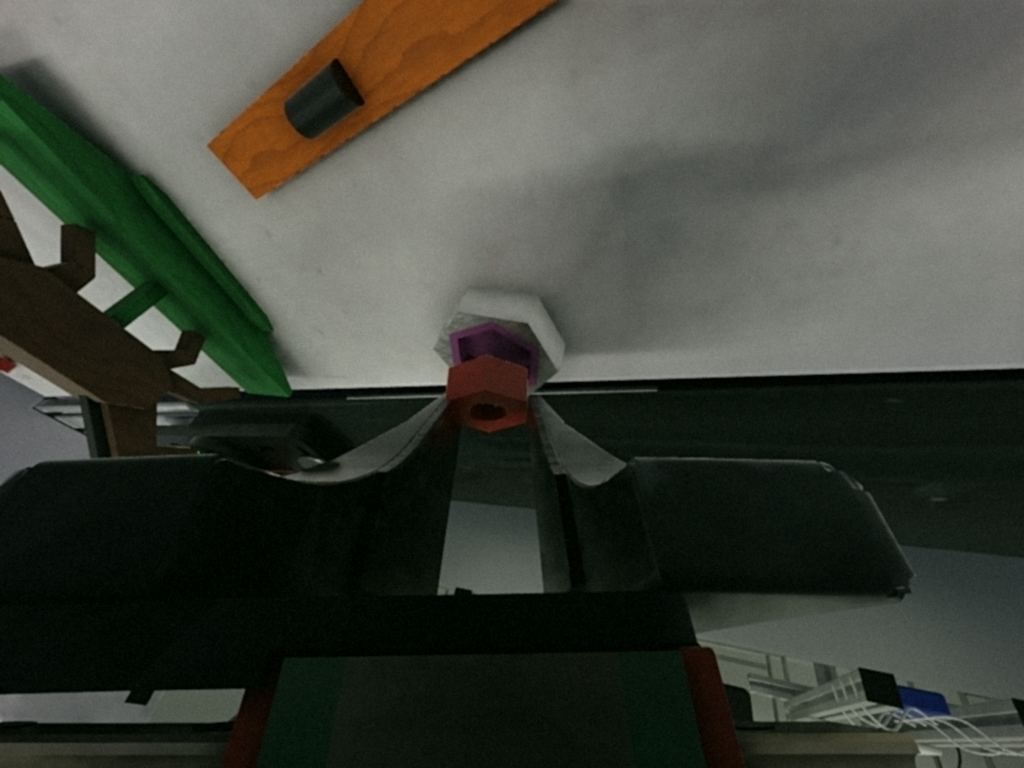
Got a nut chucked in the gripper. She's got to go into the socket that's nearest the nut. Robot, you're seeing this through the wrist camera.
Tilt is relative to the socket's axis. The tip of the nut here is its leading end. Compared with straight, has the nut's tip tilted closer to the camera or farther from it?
Closer to the camera.
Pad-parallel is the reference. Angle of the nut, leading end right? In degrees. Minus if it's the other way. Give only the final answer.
0
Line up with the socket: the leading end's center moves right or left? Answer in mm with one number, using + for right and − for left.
-1
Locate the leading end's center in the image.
[488, 379]
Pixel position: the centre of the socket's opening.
[494, 359]
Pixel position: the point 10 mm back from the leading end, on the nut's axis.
[487, 403]
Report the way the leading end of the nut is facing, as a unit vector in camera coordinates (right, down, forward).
[0.00, -0.85, 0.52]
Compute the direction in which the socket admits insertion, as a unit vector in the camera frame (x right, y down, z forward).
[0.23, -0.76, 0.61]
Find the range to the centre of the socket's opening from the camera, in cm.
15.0 cm
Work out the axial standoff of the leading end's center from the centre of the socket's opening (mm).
11
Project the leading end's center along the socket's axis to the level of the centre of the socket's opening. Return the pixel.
[496, 359]
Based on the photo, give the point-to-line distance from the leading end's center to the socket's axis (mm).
1
